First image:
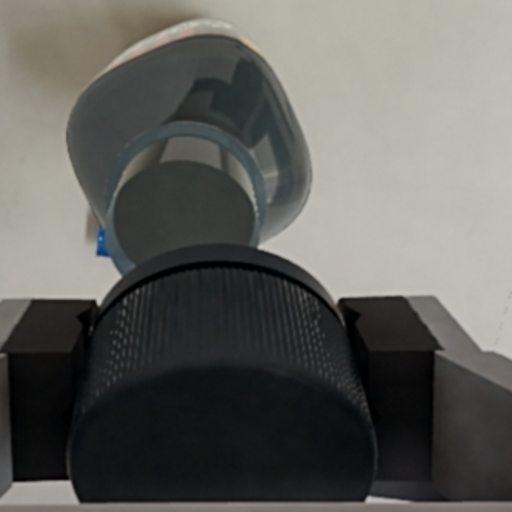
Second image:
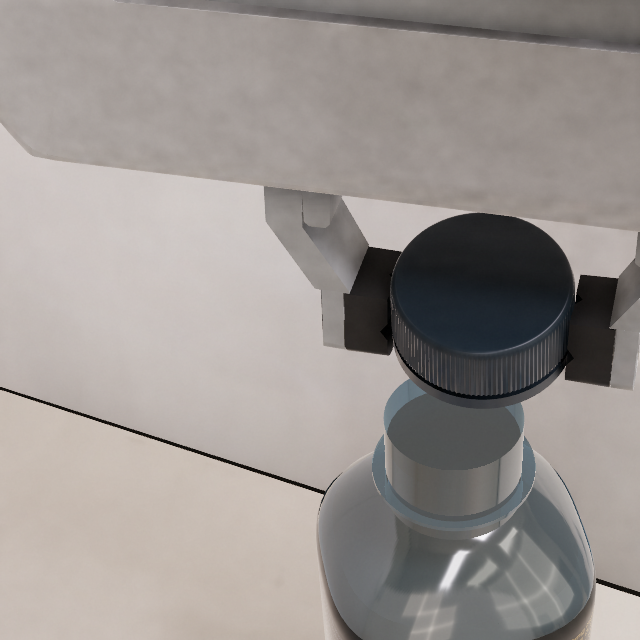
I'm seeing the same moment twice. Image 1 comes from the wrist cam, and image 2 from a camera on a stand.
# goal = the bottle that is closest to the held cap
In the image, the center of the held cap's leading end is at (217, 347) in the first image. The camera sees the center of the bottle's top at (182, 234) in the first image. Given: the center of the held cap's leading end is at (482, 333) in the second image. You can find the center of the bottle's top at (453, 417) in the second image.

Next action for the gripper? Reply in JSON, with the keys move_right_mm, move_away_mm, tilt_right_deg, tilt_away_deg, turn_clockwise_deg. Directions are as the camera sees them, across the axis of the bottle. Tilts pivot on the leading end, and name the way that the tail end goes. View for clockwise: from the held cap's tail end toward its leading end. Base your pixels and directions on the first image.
{"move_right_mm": -7.0, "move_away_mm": -2.5, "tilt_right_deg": -1, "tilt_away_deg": -10, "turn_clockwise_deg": 0}
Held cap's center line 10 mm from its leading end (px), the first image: (219, 409)
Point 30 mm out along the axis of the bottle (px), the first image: (172, 326)
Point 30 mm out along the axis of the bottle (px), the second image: (453, 323)
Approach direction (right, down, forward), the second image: [0.06, 0.72, 0.69]
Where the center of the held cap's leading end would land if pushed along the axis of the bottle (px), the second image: (480, 430)
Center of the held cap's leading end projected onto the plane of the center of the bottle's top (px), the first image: (215, 246)
